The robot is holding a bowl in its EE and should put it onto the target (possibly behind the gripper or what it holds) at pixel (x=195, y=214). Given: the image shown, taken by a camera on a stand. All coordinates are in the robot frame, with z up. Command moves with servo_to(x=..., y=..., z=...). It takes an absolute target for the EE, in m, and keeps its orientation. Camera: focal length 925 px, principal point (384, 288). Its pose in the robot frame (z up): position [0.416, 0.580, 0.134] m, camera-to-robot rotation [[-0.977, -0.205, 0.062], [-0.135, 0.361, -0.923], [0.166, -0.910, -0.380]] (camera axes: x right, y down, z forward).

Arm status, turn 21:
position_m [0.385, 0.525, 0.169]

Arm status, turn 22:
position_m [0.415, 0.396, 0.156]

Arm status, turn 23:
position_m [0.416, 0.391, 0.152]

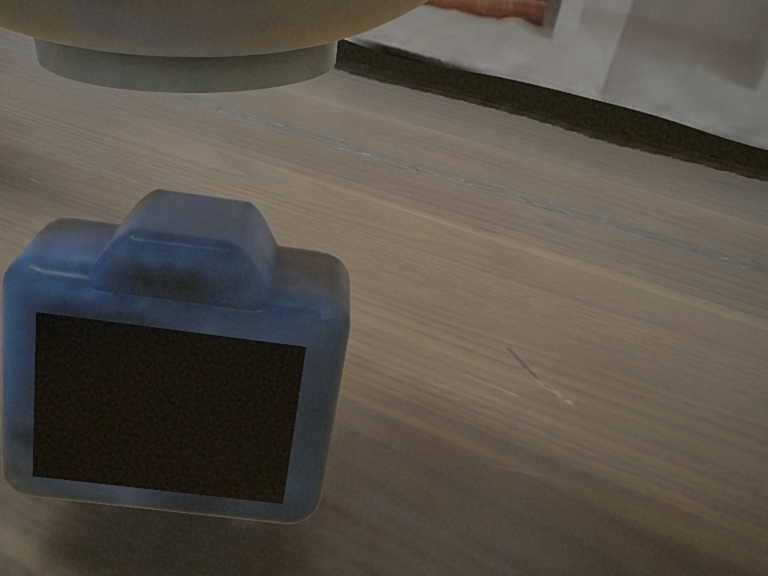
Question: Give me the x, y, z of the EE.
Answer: [0.416, 0.391, 0.152]
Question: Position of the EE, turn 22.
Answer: [0.415, 0.396, 0.156]
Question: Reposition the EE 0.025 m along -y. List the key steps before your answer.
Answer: Now at [0.416, 0.391, 0.152]
Move by [0.000, -0.025, 0.000]
x: 0.416 + 0.000 = 0.416
y: 0.391 - 0.025 = 0.366
z: 0.152 + 0.000 = 0.152
=> servo_to(x=0.416, y=0.366, z=0.152)
